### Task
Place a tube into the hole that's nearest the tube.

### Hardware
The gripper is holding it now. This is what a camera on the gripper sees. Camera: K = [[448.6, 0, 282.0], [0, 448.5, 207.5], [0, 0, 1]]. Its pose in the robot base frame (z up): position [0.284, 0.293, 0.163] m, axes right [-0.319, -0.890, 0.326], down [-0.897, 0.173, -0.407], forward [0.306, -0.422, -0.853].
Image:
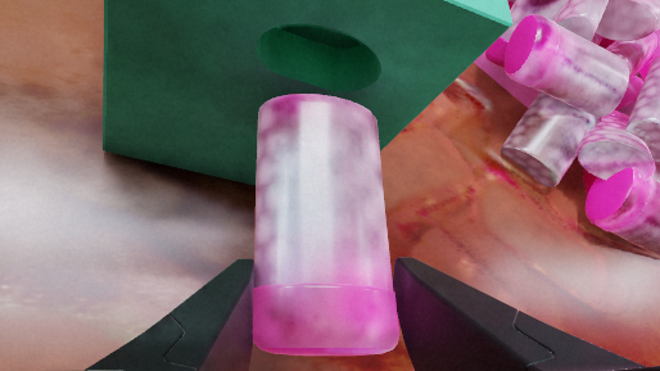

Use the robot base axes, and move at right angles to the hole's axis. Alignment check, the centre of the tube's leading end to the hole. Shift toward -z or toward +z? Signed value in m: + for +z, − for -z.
0.0084
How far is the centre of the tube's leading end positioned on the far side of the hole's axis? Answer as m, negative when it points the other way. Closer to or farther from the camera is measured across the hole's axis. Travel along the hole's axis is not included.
0.0092
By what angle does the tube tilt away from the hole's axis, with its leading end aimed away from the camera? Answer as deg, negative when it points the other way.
-7
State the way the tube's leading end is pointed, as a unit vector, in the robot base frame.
[0.95, -0.30, 0.10]
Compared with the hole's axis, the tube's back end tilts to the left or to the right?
right
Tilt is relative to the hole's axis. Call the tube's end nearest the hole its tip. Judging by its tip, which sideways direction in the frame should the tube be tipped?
Right
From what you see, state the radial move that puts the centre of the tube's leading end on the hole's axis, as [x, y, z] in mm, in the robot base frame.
[1.5, 3.5, 8.4]
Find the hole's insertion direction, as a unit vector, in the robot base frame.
[0.92, -0.39, 0.00]
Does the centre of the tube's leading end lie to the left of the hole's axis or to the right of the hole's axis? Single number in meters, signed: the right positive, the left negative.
0.0004
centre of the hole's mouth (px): (321, 58)
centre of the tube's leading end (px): (320, 114)
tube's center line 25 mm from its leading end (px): (323, 196)
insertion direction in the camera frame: [0.06, -0.89, 0.45]
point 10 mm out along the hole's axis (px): (320, 86)
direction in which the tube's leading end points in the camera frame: [0.00, -0.94, 0.34]
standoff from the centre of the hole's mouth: 0.0119 m
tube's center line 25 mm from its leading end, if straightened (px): (319, 191)
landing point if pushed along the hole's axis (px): (321, 82)
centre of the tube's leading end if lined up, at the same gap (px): (320, 92)
